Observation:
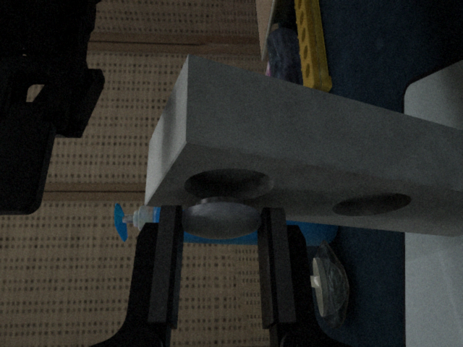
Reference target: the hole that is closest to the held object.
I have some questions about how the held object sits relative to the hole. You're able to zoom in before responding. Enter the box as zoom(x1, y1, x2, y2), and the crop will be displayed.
zoom(120, 70, 310, 260)
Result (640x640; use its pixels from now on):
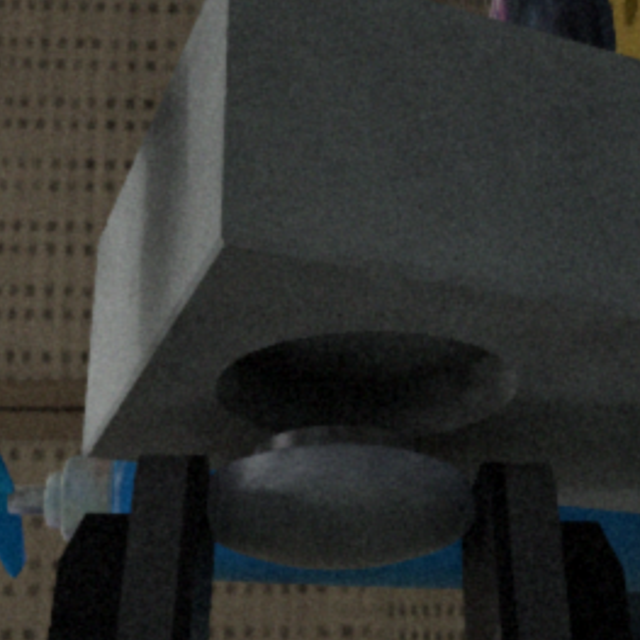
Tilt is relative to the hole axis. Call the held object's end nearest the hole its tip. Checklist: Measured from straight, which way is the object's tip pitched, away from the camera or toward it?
The tip is pitched 4° away from the camera.
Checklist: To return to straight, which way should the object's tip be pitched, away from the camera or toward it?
The tip should be pitched 4° toward the camera.
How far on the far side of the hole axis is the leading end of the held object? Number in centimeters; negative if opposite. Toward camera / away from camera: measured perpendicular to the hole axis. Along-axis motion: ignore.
1.36
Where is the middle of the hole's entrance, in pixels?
x=366, y=392
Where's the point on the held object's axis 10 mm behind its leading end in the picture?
x=337, y=546
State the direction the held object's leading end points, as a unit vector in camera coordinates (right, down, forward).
[-0.02, -0.89, 0.46]
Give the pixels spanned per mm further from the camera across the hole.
3.6
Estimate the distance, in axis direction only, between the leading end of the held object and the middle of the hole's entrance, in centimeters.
0.27
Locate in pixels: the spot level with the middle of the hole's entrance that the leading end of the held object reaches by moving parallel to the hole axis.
x=337, y=436
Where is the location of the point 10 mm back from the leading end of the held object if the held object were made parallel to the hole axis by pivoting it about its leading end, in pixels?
x=338, y=547
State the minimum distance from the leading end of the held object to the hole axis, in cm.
1.40
